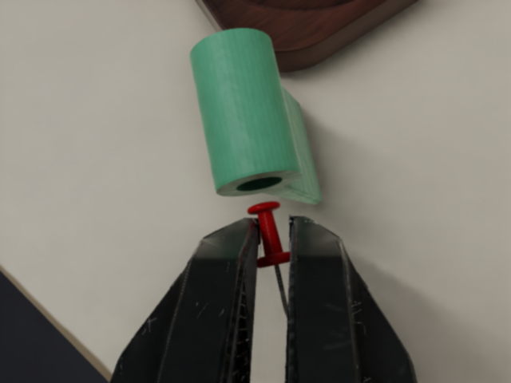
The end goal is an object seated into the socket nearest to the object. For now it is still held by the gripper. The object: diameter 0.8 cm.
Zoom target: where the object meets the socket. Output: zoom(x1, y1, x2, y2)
zoom(160, 110, 390, 340)
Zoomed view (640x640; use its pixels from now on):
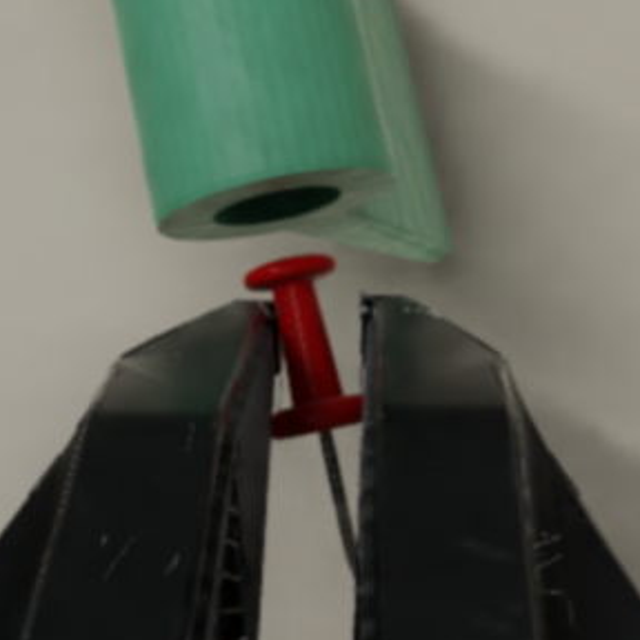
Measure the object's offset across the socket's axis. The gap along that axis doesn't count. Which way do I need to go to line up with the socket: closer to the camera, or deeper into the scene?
Closer to the camera.
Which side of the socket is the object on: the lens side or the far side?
the far side
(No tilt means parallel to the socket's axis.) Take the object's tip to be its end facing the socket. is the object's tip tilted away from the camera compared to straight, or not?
no
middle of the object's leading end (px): (286, 258)
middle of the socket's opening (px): (277, 206)
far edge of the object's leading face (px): (287, 263)
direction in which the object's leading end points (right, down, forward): [-0.21, -0.97, 0.15]
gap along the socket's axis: 3.4 mm
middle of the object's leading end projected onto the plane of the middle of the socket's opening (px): (277, 213)
